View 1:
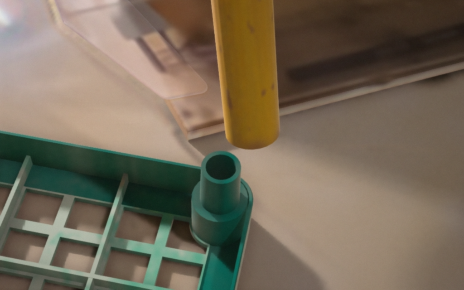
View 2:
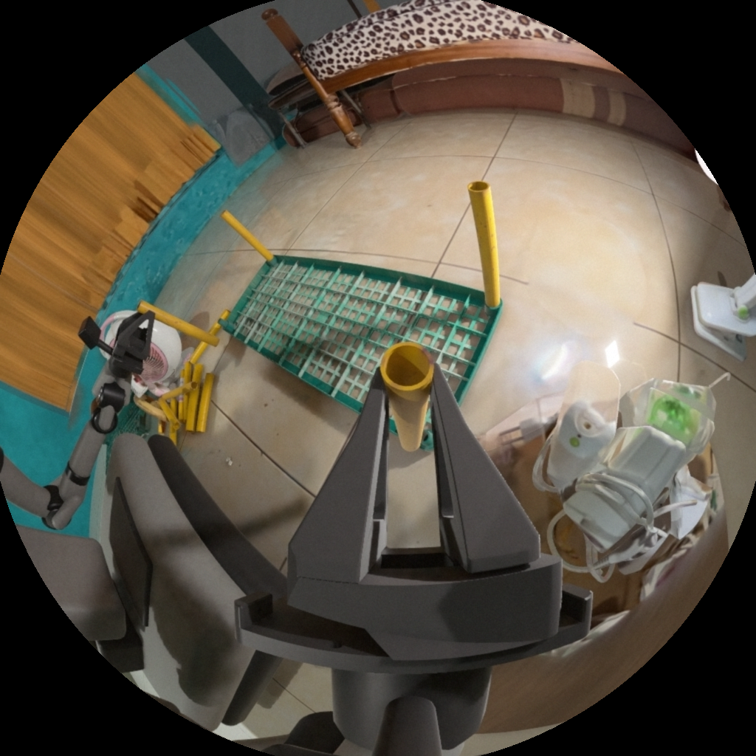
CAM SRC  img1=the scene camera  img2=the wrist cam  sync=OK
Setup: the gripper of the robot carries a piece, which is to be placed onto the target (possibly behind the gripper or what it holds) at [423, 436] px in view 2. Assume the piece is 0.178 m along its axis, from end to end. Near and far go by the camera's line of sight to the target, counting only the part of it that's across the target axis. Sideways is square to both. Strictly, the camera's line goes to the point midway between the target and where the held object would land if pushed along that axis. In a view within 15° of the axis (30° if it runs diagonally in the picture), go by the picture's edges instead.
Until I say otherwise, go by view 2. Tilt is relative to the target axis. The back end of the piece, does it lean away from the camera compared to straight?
No
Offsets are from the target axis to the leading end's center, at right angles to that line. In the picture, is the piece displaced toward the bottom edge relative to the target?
Yes
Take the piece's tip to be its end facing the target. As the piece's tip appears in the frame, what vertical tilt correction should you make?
Tip tilted up
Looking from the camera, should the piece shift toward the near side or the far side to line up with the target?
Near side
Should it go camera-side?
Yes.
